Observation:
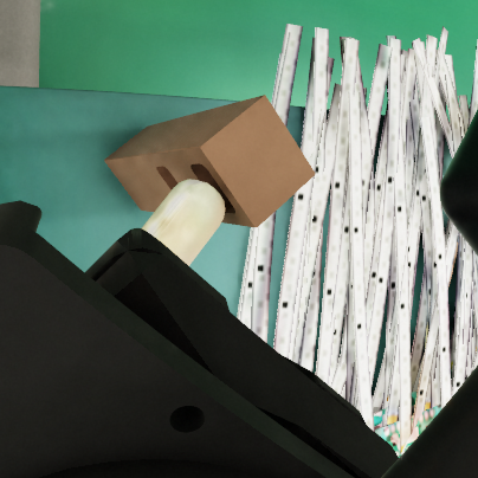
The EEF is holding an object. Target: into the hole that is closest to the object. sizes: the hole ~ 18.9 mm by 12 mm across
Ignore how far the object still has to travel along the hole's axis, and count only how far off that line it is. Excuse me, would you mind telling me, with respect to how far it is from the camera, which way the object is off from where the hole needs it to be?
Too near the camera

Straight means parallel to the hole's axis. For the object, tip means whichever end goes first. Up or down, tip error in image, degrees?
Up 11°

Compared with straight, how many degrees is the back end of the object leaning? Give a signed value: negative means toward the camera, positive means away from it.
+3°

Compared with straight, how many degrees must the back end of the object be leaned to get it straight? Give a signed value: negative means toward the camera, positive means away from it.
-3°
